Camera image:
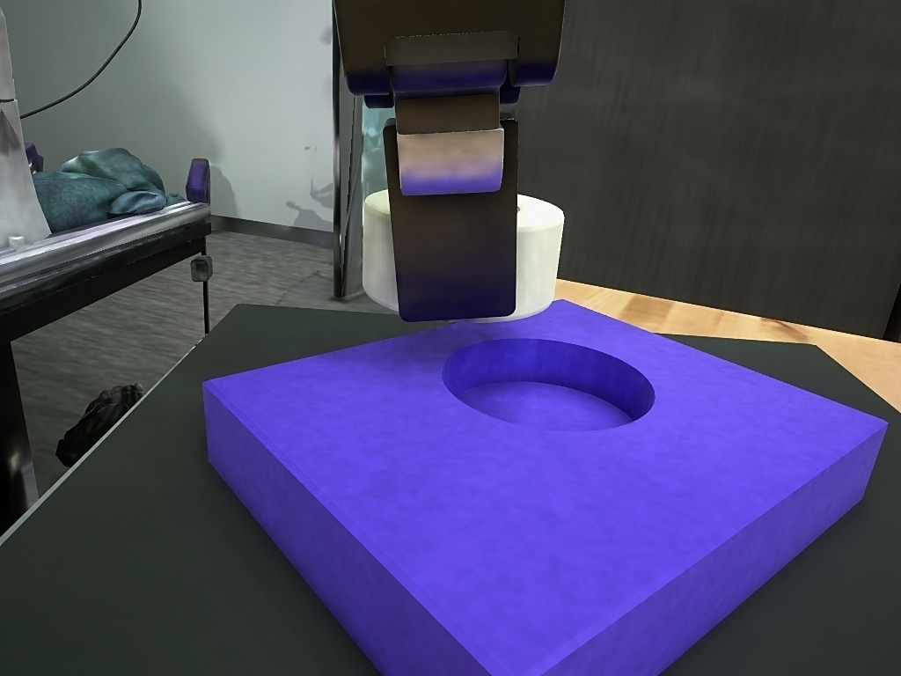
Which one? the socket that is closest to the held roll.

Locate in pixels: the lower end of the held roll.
[458, 290]
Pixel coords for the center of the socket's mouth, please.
[546, 378]
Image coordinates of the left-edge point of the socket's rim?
[441, 367]
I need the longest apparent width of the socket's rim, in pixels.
216
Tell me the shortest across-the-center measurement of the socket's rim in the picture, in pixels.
89
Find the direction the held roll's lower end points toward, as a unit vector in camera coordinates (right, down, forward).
[-0.07, 0.92, 0.38]
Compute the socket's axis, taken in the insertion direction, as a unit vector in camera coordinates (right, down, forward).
[-0.06, 0.93, 0.37]
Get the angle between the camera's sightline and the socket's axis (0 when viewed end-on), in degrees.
66
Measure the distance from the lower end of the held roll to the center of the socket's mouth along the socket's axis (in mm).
14.0
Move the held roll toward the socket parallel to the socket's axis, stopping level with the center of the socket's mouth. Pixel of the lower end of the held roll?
[454, 346]
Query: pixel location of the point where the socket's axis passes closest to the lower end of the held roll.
[554, 317]
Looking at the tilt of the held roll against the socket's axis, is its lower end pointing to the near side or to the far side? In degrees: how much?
0 deg
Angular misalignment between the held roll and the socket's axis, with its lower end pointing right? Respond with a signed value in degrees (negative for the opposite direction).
0
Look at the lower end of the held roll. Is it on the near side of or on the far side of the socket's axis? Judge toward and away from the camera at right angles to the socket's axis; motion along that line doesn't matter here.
far side
